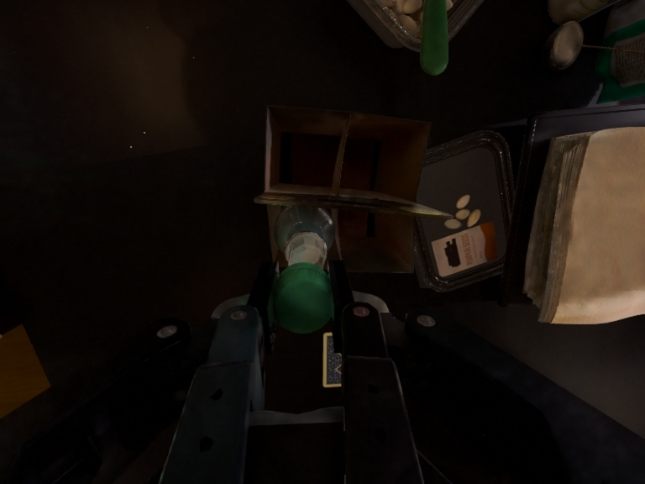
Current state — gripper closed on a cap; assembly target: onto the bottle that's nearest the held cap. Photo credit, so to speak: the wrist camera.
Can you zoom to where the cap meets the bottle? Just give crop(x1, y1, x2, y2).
crop(230, 230, 340, 340)
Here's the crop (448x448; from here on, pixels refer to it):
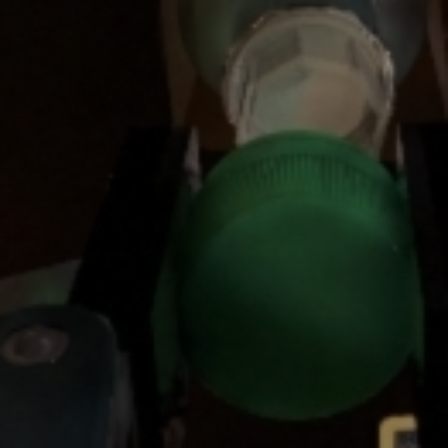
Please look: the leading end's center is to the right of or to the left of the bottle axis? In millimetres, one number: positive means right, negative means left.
-2.3
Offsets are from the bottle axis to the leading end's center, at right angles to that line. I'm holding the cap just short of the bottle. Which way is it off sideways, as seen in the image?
Left.
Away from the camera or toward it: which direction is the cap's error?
Away from the camera.
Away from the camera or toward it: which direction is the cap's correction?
Toward the camera.
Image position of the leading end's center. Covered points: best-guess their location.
(299, 230)
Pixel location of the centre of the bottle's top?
(312, 129)
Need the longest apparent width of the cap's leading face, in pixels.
217 px
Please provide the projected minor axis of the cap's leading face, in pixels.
196 px
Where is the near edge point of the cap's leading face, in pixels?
(294, 128)
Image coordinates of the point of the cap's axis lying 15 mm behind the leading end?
(297, 295)
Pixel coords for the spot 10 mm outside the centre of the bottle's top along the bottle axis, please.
(314, 156)
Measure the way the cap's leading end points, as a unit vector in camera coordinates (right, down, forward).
[-0.06, -0.28, 0.96]
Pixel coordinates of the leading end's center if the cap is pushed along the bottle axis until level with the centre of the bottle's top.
(297, 157)
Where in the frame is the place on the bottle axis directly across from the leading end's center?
(317, 197)
